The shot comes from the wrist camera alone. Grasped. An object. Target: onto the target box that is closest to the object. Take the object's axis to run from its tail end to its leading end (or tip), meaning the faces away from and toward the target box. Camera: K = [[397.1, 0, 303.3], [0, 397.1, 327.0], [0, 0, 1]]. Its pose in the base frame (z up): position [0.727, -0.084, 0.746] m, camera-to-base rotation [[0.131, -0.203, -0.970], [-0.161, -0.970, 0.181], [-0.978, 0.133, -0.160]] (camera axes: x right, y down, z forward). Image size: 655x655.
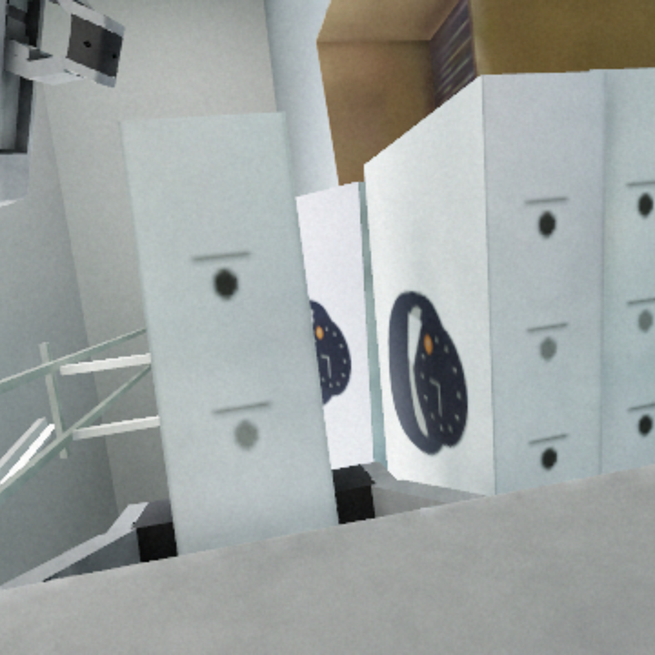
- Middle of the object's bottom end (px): (306, 435)
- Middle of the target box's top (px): (419, 373)
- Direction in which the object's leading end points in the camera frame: [0.98, -0.13, 0.14]
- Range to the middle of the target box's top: 14.8 cm
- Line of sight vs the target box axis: 66 degrees
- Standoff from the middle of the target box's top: 44.6 mm
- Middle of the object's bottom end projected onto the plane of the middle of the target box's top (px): (437, 412)
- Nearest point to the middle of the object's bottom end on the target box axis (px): (296, 393)

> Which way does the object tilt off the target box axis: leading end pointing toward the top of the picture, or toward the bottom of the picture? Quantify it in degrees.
0 degrees

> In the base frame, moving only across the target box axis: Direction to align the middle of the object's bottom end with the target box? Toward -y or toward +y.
+y

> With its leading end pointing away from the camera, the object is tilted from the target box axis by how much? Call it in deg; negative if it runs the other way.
-1

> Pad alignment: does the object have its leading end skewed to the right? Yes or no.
Yes

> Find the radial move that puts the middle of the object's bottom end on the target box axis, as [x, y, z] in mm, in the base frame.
[-7.1, 13.7, 0.0]

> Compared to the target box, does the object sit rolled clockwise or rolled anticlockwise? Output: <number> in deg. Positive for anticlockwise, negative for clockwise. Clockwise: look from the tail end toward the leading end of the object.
8

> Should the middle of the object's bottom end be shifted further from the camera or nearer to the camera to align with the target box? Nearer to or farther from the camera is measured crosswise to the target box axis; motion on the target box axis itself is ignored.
Further

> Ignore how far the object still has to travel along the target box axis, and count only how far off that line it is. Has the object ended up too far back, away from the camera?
No

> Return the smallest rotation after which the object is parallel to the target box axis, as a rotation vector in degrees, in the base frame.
[0, 1, 0]

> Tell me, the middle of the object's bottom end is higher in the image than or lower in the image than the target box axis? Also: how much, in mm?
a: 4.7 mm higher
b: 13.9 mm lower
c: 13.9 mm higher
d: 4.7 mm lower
b

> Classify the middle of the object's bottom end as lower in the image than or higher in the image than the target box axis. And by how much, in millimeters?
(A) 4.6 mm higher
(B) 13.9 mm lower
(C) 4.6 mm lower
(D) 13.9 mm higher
B
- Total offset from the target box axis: 15.4 mm
